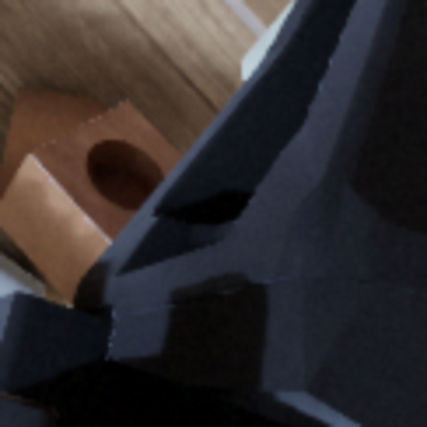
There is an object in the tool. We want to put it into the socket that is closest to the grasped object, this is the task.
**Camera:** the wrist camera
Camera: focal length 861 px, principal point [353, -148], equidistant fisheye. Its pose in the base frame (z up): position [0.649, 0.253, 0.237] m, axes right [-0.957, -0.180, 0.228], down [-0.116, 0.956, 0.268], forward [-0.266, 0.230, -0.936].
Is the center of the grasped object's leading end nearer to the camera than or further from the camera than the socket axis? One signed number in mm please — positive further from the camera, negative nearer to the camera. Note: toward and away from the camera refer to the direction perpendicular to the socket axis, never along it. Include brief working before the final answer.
Leading end at [277, 84], socket at [126, 174]
Gap along the axis ≈ 60.5 mm
Pushed straight in, it lands at [140, 248]
Its miss has a component of 49.9 px nearer to the camera
Scale that way ≈ 3.03 px/mm
Offset = 49.9 / 3.03 = 16.5 mm
So: -16.5
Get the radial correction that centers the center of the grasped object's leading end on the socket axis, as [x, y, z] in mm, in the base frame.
[3.3, -6.4, -19.9]
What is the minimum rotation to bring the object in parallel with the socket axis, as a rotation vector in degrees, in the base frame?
[5, -2, 0]
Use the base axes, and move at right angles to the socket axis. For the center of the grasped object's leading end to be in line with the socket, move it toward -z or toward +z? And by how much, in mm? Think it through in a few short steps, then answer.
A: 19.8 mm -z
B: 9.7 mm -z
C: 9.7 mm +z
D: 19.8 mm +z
Move to the right ≈ -13.2 mm, along [-0.82, 0.42, 0.39]
Move further from the camera ≈ 16.5 mm, along [-0.45, -0.05, -0.89]
z: -13.2 × 0.39 + 16.5 × -0.89 = -19.8 mm
So: A
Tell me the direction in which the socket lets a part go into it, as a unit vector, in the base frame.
[0.36, 0.90, -0.23]
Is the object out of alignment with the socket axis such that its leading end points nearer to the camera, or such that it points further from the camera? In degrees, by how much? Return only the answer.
Further, 5°
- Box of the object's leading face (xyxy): [239, 49, 314, 120]
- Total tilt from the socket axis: 6°
